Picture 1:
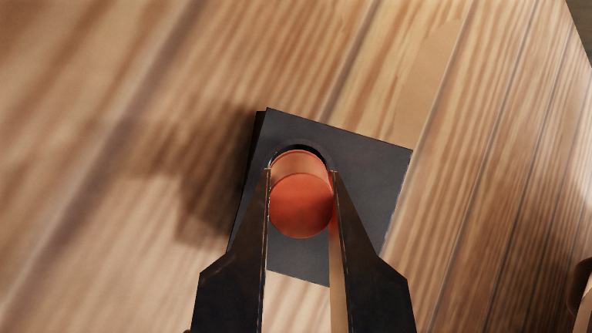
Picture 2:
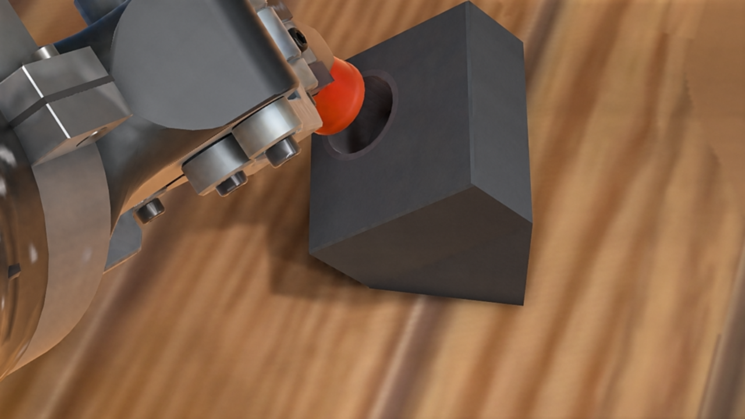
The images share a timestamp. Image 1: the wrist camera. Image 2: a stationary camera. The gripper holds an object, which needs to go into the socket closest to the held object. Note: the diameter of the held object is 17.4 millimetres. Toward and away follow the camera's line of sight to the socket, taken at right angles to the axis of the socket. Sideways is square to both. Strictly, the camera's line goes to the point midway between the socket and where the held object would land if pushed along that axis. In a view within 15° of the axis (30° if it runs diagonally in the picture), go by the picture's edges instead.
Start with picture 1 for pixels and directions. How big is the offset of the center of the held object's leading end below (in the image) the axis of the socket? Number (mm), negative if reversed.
-0.1
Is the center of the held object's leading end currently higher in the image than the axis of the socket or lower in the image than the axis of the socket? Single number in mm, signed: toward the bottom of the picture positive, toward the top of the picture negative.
-0.1
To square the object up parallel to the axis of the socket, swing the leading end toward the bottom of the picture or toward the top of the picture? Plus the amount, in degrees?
10° down
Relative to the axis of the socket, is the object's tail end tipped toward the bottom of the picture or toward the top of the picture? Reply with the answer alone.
down
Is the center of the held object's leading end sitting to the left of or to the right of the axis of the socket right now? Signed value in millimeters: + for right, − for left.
-0.3
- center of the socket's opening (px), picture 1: [298, 176]
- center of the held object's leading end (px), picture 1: [297, 179]
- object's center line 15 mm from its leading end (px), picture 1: [299, 195]
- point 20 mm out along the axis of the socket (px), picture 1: [298, 184]
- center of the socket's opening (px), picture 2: [359, 114]
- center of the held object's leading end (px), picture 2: [333, 99]
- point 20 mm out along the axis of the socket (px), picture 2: [301, 76]
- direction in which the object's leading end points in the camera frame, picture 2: [0.57, 0.28, 0.77]
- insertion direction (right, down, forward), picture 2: [0.64, 0.39, 0.66]
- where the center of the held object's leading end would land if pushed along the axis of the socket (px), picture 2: [358, 115]
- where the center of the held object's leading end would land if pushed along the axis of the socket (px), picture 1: [297, 176]
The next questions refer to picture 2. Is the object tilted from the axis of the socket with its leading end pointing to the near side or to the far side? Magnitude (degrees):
9° to the far side
